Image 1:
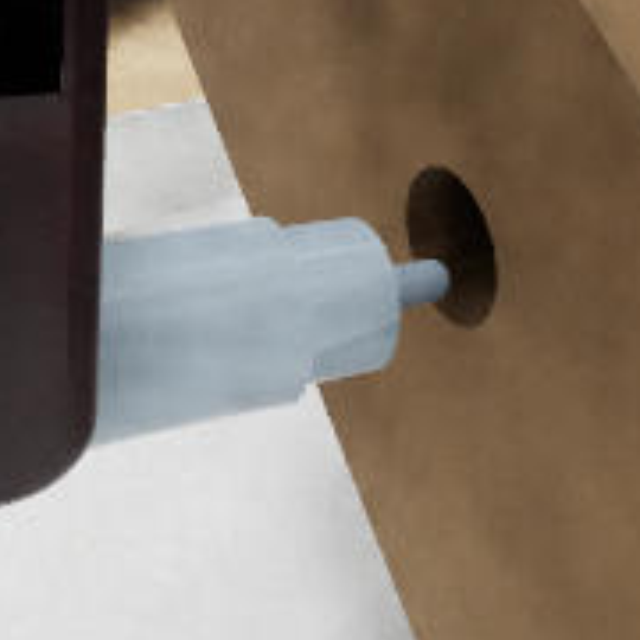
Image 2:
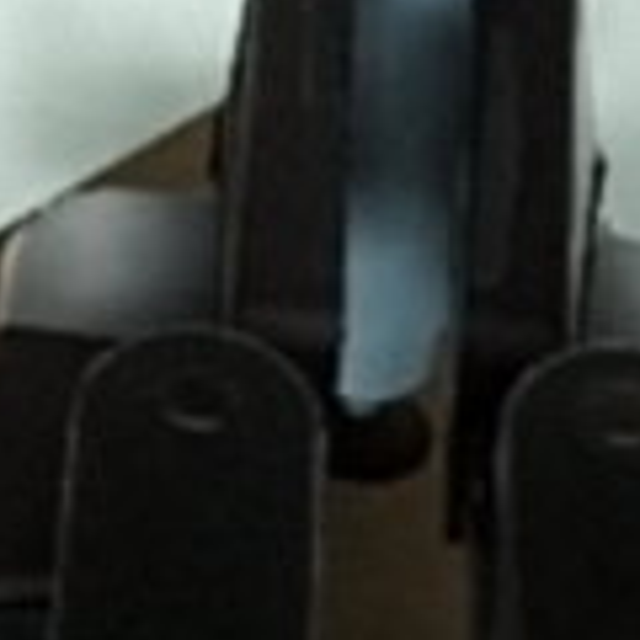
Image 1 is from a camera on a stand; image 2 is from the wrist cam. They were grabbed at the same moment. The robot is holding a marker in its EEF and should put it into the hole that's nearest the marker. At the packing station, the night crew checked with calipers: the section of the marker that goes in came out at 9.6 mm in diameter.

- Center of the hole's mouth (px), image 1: [448, 246]
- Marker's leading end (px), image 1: [446, 277]
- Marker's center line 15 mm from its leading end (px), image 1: [238, 315]
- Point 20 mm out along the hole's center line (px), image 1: [158, 325]
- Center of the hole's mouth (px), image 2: [361, 431]
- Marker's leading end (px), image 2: [360, 409]
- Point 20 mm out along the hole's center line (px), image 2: [392, 224]
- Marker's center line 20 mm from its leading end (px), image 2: [386, 221]
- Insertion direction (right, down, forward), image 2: [-0.09, 0.82, 0.57]
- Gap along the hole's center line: 0 mm
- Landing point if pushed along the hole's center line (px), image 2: [360, 411]
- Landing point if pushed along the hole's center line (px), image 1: [449, 276]
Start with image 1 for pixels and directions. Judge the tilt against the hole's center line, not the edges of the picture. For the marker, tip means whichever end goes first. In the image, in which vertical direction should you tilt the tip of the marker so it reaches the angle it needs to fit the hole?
Up
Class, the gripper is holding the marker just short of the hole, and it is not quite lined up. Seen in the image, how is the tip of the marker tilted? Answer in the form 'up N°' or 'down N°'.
down 5°
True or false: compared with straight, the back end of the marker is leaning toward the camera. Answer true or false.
true
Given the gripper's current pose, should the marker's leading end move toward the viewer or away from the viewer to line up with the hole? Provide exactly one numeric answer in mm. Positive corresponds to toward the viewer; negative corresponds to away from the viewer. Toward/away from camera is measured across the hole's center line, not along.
1
